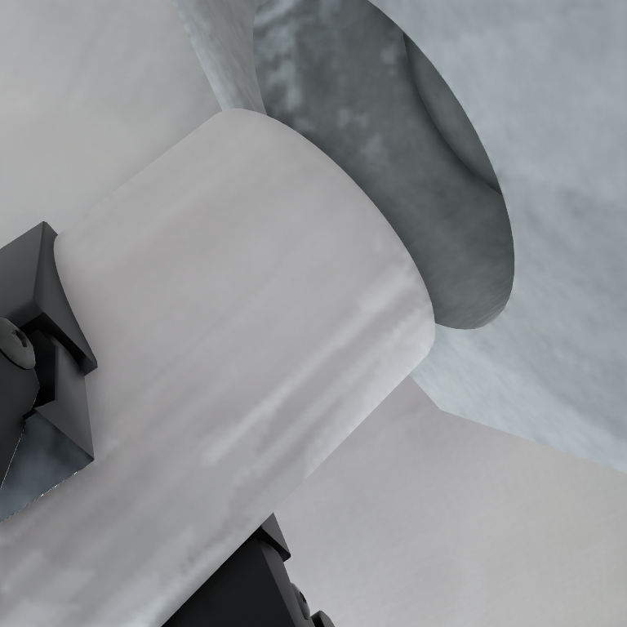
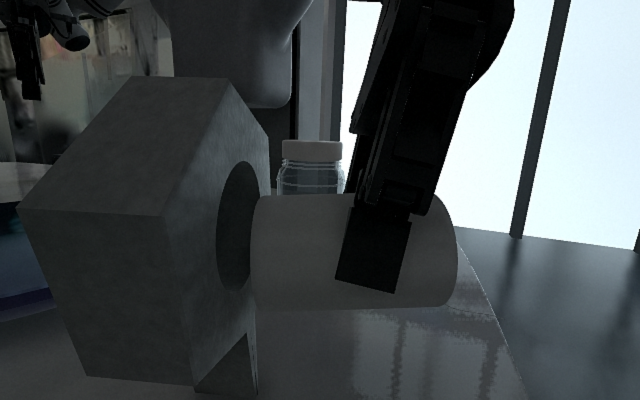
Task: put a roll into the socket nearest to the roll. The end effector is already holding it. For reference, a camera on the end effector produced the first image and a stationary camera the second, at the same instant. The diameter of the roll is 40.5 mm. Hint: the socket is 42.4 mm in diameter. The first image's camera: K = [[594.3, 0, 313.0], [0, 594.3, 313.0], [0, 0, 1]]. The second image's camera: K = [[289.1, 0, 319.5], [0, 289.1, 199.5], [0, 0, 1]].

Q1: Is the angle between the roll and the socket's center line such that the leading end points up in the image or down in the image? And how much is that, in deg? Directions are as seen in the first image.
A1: up, 6°
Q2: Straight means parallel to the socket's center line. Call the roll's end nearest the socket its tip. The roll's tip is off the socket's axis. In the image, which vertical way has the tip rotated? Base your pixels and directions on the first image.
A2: Up
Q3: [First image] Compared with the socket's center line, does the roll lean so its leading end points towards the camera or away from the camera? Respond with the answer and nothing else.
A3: away
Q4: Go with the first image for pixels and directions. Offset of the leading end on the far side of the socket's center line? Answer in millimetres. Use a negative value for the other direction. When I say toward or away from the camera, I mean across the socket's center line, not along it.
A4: 12.8
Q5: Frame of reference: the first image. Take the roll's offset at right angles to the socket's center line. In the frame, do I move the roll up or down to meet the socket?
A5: up
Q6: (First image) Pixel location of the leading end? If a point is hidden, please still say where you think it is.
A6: [321, 239]
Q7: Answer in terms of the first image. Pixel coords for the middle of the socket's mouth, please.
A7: [366, 175]
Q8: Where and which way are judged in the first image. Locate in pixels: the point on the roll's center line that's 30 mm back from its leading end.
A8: [143, 397]
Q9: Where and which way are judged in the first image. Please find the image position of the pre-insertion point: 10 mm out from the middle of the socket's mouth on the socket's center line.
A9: [295, 223]
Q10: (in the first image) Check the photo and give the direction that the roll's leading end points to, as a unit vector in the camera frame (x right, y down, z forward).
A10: [0.71, -0.66, 0.25]
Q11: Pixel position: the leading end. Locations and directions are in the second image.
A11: [261, 252]
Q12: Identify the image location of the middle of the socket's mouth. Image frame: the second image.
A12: [243, 225]
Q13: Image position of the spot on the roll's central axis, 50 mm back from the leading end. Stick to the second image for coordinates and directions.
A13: [400, 248]
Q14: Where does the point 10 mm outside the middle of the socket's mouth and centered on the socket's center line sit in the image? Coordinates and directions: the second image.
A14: [273, 227]
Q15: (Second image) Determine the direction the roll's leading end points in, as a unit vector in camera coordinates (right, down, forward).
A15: [-1.00, 0.03, -0.02]
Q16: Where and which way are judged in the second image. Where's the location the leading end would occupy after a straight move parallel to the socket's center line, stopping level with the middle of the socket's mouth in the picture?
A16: [249, 251]
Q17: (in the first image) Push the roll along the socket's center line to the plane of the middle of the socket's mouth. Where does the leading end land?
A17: [347, 221]
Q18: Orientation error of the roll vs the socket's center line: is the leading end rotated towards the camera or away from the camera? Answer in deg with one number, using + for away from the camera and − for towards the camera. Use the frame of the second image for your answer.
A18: -4
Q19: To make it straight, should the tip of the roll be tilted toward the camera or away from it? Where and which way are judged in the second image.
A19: The tip should be tilted 4° away from the camera.
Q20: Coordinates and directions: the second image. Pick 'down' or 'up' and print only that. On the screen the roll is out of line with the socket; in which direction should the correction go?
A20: up
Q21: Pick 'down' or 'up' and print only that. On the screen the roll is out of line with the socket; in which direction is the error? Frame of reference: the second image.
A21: down
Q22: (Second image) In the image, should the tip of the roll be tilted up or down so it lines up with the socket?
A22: up
